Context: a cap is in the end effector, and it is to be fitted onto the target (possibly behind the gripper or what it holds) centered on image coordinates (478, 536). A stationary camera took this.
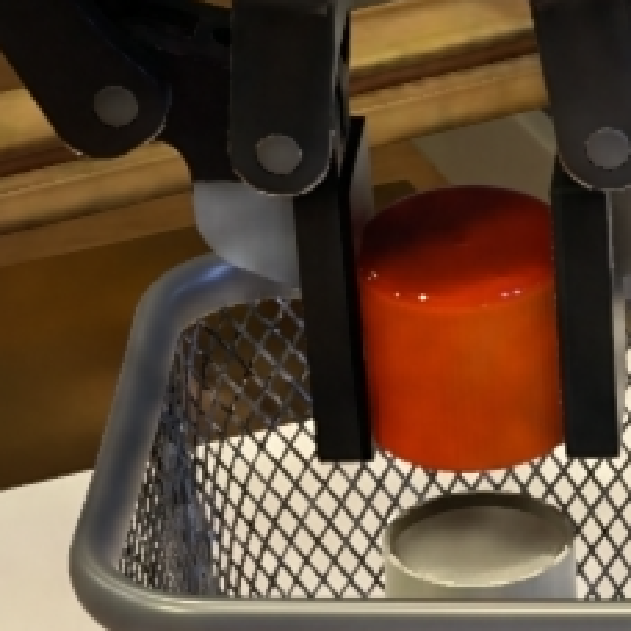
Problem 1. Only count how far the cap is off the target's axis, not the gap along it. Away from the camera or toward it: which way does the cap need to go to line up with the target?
toward
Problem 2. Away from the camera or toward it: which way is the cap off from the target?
away
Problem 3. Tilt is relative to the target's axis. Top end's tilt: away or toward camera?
toward
